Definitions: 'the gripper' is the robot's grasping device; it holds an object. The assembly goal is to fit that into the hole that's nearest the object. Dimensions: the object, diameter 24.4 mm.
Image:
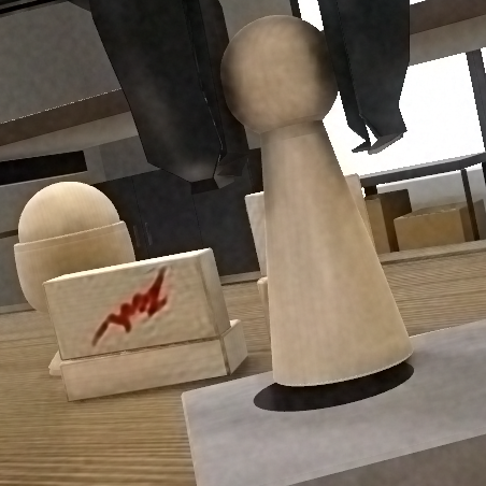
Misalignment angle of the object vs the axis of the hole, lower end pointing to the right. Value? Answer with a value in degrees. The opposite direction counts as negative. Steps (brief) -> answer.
Lower end at [343, 364]
50 mm back along its center line: [280, 77]
If it were straight, that would be at [283, 76]
The difference has a component of 3.6 px to the left
At about 5.94 px/mm, that's 3.6 / 5.94 = 0.6 mm
Its rear end leans asin(0.6 / 50) = 1° that way, so its lower end points to the right
Answer: +1
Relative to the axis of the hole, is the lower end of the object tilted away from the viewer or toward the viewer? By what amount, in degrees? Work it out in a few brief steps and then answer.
If it were straight, the object would be seen about 77° from end-on
It's seen about 78° from end-on
Its rear end leans 78 - 77 = 1° away from the viewer, so its lower end points toward the viewer
Answer: 1 deg toward
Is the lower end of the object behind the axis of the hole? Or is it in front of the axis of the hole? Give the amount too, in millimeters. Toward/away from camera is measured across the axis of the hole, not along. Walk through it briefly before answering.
Lower end at [343, 364], hole at [333, 383]
Gap along the axis ≈ 0.8 mm
Pushed straight in, it lands at [344, 369]
Its miss has a component of 12.3 px away from the viewer
Scale that way ≈ 1.46 px/mm
Offset = 12.3 / 1.46 = 8.4 mm
Answer: 8.4 mm behind
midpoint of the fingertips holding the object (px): [299, 167]
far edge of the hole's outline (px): [329, 365]
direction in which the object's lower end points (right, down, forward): [0.22, 0.98, 0.04]
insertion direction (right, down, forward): [0.20, 0.98, 0.05]
